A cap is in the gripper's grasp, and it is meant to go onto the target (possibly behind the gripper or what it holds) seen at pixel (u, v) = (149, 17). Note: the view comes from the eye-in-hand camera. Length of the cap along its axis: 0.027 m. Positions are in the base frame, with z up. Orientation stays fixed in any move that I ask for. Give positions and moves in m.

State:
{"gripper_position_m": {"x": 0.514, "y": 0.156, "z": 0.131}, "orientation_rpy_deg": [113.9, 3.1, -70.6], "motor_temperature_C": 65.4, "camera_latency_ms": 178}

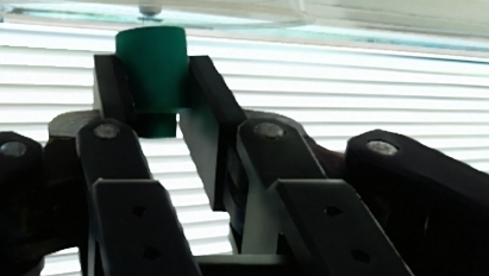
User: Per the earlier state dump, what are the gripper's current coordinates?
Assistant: {"x": 0.514, "y": 0.156, "z": 0.131}

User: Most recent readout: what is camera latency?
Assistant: 178 ms

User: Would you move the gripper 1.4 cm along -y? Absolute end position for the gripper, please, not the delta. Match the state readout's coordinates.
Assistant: {"x": 0.514, "y": 0.142, "z": 0.131}
